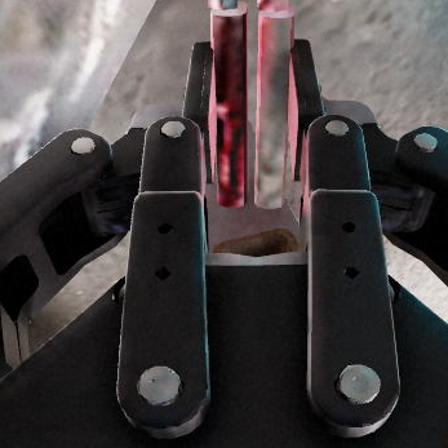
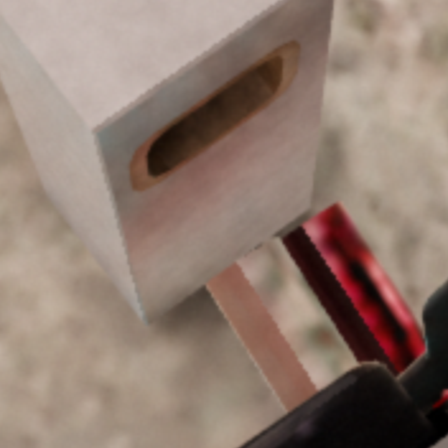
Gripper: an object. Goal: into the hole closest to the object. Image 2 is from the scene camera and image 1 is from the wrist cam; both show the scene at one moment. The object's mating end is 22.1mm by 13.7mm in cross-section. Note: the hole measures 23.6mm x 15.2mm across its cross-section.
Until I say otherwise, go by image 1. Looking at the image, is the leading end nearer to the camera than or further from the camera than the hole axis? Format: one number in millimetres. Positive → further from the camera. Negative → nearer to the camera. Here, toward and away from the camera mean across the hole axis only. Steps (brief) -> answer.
Image 1: leading end at (251, 195), hole at (258, 256)
Image 2: leading end at (272, 241), hole at (215, 117)
Let g be the gap along the axis, d the offset away from image 1's camera, and s the offset to the right in image 1
s ≈ -2.8 mm
In image 1 it looks 20.2 mm out along the axis: 0.54 g + 0.84 d + 0.01 s = 20.2
In image 2 it looks 19.0 mm out along the axis: 0.95 g + 0.26 d - 0.16 s = 19.0
Solving: g = 15.7 mm, d = 14.0 mm
Answer: +14.0
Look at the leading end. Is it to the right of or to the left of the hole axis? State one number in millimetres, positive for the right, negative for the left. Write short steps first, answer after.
Leading end at (251, 195), hole at (258, 256)
Gap along the axis ≈ 15.6 mm
Pushed straight in, it lands at (250, 223)
Its miss has a component of 8.2 px to the left
Scale that way ≈ 2.94 px/mm
Offset = 8.2 / 2.94 = 2.8 mm
Answer: -2.8
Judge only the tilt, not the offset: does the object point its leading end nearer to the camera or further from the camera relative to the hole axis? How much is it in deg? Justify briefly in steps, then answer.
Leading end at (251, 195)
50 mm back along its center line: (253, 54)
If it were straight, that would be at (252, 73)
The difference has a component of 22.1 px further from the camera
At about 2.12 px/mm, that's 22.1 / 2.12 = 10.4 mm
Its tail end leans asin(10.4 / 50) = 12° that way, so its leading end points nearer to the camera
Answer: Nearer, 12°
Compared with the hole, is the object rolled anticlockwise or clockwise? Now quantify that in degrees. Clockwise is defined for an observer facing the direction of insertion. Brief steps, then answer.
Across its leading end, its midline runs from (218, 194) to (284, 195)
Matched to the hole, that would run from (219, 201) to (282, 189)
So it's rolled about 18° clockwise
Answer: Clockwise, 18°
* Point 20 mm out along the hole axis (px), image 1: (259, 221)
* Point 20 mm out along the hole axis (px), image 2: (303, 227)
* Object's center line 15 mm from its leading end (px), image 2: (328, 329)
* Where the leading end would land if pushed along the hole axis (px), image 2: (207, 160)
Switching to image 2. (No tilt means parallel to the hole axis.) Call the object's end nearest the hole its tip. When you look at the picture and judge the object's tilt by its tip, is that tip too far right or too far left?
The tip is too far right.
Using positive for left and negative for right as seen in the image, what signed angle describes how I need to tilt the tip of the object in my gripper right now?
6°
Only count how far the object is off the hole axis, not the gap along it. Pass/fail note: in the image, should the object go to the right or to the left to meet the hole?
To the right
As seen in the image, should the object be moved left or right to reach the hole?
Right
